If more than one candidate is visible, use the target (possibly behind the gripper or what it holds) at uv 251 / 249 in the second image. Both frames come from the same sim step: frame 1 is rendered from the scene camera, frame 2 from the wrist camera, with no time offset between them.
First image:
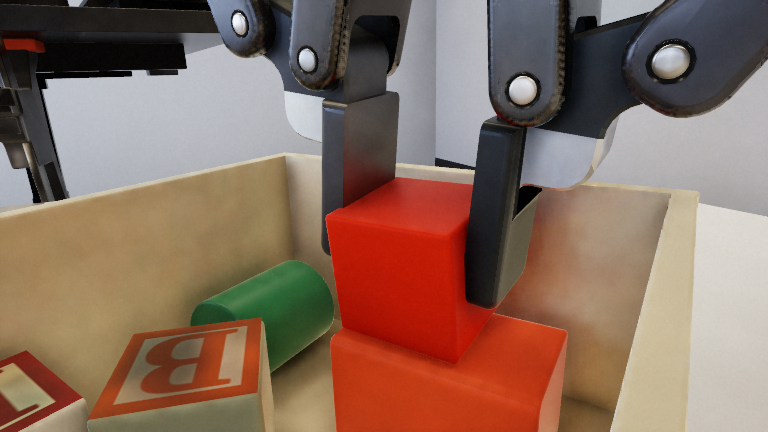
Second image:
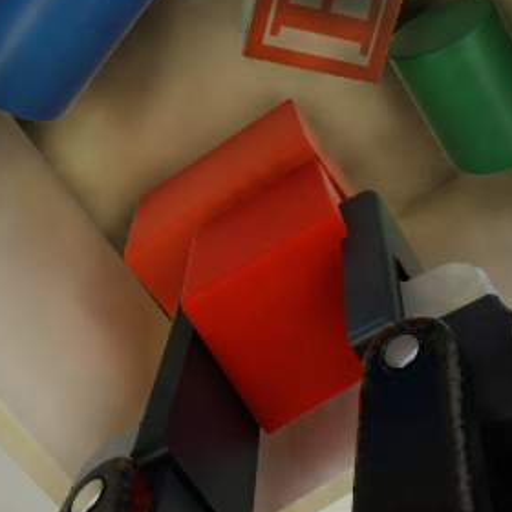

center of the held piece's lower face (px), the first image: [425, 312]
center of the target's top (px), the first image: [449, 332]
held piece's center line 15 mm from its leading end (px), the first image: [421, 257]
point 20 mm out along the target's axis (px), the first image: [450, 251]
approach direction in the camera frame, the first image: [0.03, 0.95, 0.30]
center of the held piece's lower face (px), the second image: [288, 245]
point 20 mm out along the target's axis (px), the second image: [257, 311]
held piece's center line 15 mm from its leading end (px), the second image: [293, 282]
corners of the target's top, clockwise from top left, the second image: [120, 261], [306, 138], [376, 238], [200, 353]
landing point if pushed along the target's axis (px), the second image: [287, 240]
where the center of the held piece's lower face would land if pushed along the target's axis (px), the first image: [425, 319]

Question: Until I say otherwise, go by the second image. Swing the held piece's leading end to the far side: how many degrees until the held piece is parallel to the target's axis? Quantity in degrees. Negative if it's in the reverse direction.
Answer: -5.8

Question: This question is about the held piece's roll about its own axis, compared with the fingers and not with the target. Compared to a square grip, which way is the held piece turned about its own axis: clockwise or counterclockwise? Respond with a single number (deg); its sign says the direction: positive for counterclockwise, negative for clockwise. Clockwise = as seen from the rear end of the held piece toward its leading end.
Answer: -0.7

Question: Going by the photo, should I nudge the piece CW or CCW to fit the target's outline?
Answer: Nudge it 3.6° CCW.

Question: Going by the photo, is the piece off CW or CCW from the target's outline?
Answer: It's off 3.6° CW.

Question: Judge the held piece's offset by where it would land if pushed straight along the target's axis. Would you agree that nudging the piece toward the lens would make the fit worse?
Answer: Yes

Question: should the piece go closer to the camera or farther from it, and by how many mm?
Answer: farther from the camera, 0.6 mm

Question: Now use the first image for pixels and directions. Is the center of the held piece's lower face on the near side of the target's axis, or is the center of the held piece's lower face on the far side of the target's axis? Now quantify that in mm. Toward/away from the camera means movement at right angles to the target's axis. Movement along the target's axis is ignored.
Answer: 5.7 mm to the far side

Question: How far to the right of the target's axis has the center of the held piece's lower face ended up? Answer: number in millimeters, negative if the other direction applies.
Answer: -5.6
